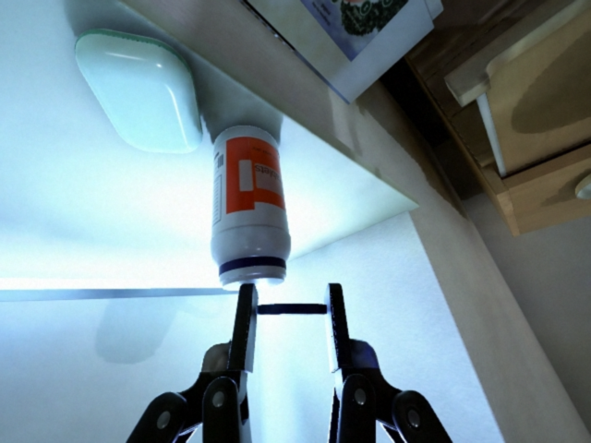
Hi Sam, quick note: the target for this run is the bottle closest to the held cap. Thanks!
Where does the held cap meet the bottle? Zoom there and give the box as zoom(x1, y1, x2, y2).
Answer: zoom(160, 150, 410, 400)
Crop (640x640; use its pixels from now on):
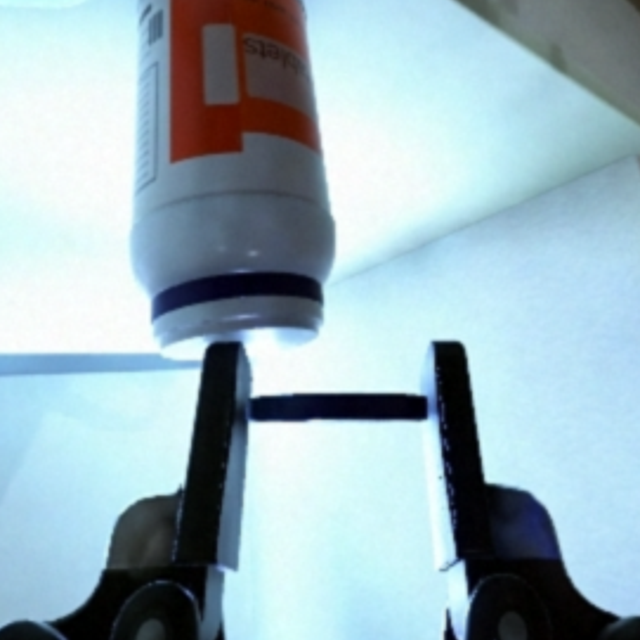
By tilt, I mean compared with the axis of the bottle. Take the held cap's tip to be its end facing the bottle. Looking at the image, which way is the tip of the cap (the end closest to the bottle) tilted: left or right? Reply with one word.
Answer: right
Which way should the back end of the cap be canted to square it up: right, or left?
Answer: It should be canted right.
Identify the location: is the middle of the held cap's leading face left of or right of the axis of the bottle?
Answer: right
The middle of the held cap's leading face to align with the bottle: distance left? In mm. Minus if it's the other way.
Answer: 20
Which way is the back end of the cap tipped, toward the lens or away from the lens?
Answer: Away from the lens
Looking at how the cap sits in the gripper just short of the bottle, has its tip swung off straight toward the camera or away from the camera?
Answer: Its tip has swung 2° toward the camera.
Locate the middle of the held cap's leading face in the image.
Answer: x=339, y=397
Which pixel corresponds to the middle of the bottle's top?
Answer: x=241, y=346
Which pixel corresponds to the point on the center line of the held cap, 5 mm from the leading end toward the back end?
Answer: x=339, y=423
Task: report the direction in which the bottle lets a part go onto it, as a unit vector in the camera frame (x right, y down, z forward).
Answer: [-0.14, -0.89, 0.43]
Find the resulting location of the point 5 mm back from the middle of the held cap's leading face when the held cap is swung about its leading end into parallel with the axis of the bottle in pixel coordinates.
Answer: x=342, y=422
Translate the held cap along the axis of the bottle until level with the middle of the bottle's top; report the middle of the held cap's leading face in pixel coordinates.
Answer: x=331, y=333
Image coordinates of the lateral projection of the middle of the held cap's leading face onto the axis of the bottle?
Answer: x=245, y=411
